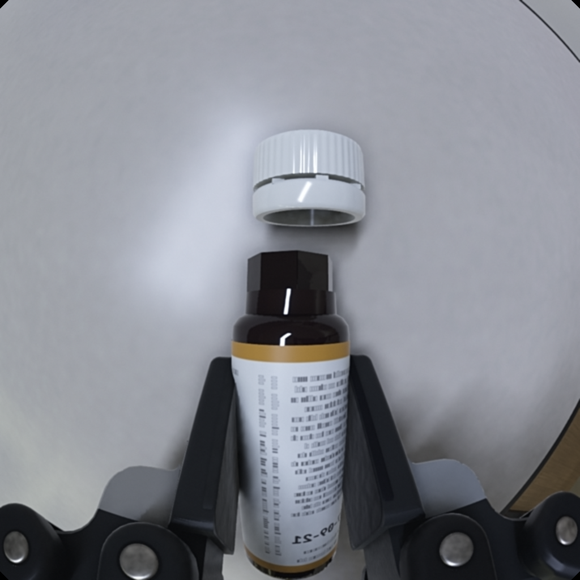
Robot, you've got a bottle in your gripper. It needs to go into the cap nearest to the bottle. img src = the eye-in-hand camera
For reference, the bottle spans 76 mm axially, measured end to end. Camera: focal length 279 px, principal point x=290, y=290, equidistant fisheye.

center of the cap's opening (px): x=309, y=218
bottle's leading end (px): x=290, y=260
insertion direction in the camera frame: [0.00, -1.00, -0.08]
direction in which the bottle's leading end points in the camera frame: [0.00, -1.00, 0.10]
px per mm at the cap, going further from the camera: 0.9
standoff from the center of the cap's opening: 0.0084 m
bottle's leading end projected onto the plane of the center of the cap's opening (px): x=290, y=220
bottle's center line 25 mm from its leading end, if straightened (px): x=290, y=373

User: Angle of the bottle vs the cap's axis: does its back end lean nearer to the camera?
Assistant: yes

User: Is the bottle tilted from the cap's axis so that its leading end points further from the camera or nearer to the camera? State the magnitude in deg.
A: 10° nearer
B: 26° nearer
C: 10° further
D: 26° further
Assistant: C

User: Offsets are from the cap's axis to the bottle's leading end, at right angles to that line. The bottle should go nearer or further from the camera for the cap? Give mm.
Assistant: Nearer, 2.6 mm.

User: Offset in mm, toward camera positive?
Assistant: -2.6 mm
